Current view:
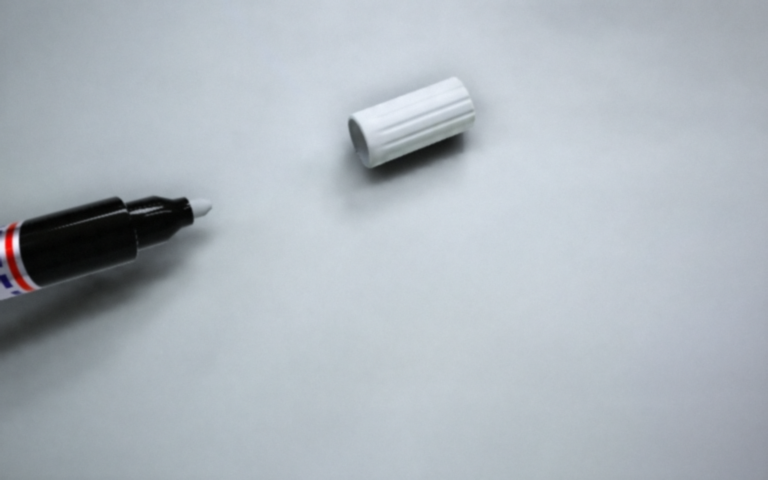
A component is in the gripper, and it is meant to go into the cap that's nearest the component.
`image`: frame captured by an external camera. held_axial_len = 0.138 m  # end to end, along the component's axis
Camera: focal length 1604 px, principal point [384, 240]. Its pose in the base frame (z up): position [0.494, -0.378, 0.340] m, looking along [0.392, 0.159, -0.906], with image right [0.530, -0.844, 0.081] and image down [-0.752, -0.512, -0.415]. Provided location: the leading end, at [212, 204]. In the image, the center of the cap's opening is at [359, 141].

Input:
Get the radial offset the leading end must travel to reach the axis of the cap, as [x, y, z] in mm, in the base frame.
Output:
[1.2, 2.0, -1.9]

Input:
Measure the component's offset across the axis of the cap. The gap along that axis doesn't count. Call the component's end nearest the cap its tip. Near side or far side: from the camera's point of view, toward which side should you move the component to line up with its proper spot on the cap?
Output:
Far side

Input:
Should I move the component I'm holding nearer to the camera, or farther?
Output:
I should move it farther.

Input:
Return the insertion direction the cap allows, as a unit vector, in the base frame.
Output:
[0.84, -0.54, 0.00]

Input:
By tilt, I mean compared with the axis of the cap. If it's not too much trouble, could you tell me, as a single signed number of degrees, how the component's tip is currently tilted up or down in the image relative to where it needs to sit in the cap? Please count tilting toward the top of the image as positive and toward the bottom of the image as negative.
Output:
-5°

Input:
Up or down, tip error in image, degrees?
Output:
Down 5°

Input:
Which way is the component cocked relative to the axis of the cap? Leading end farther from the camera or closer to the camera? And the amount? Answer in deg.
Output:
Farther, 10°

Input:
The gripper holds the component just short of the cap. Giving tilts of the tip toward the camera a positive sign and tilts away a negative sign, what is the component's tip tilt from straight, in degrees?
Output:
-10°
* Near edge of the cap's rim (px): [365, 139]
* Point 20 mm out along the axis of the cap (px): [281, 171]
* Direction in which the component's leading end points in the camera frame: [0.87, -0.27, 0.41]
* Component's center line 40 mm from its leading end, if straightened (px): [44, 268]
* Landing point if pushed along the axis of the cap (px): [364, 146]
